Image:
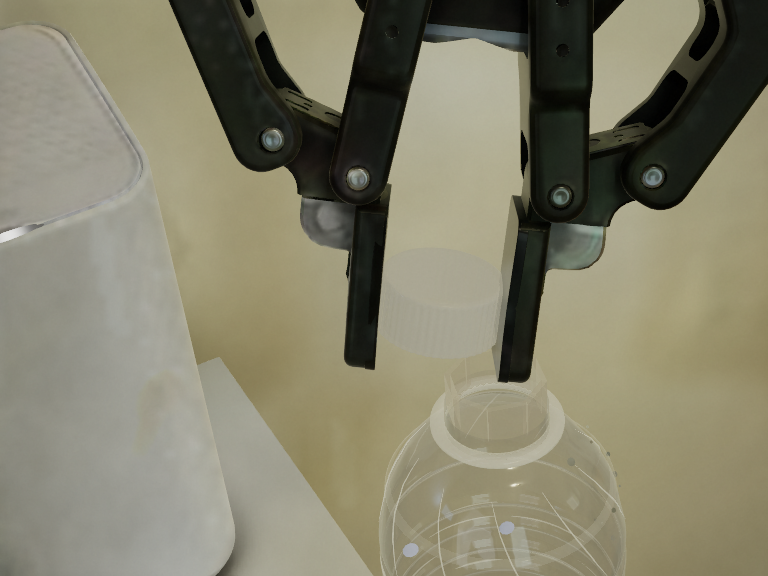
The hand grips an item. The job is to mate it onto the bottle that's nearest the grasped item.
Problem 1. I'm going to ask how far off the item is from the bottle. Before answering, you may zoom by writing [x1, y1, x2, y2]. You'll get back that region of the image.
[220, 176, 620, 576]
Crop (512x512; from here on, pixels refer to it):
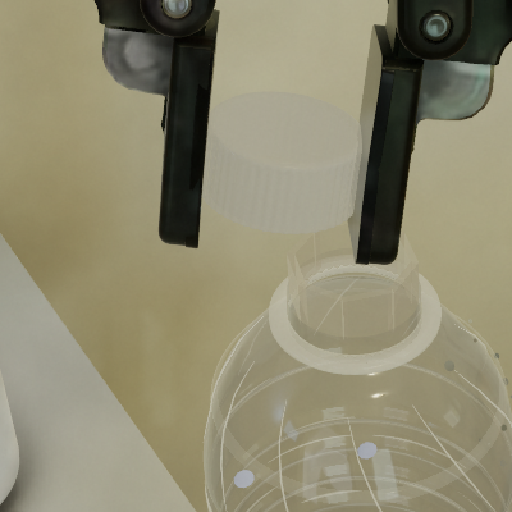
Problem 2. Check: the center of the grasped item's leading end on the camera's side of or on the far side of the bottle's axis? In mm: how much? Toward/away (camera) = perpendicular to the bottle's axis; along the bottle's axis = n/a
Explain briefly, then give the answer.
Bottom at (277, 191), bottle at (352, 258)
Gap along the axis ≈ 11.4 mm
Pushed straight on, it lands at (281, 240)
Its miss has a component of 21.6 px away from the camera
Scale that way ≈ 3.5 px/mm
Offset = 21.6 / 3.5 = 6.2 mm
So: Far side, 6.2 mm
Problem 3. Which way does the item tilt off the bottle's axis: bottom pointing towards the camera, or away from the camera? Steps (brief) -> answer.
Bottom at (277, 191)
10 mm back along its center line: (284, 143)
If it were straight, that would be at (274, 146)
The difference has a component of 4.0 px away from the camera
At about 3.29 px/mm, that's 4.0 / 3.29 = 1.2 mm
Its back end leans asin(1.2 / 10) = 7° that way, so its bottom points towards the camera
So: Towards
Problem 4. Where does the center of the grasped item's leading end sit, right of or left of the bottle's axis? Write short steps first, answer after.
Bottom at (277, 191), bottle at (352, 258)
Gap along the axis ≈ 11.4 mm
Pushed straight on, it lands at (281, 240)
Its miss has a component of 69.8 px left
Scale that way ≈ 5.47 px/mm
Offset = 69.8 / 5.47 = 12.8 mm
So: Left
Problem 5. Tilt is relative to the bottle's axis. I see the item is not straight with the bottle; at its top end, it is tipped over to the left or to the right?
It is tipped to the right.
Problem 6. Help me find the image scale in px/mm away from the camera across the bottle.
3.6
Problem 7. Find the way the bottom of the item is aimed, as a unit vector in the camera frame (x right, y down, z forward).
[-0.09, 0.87, 0.48]
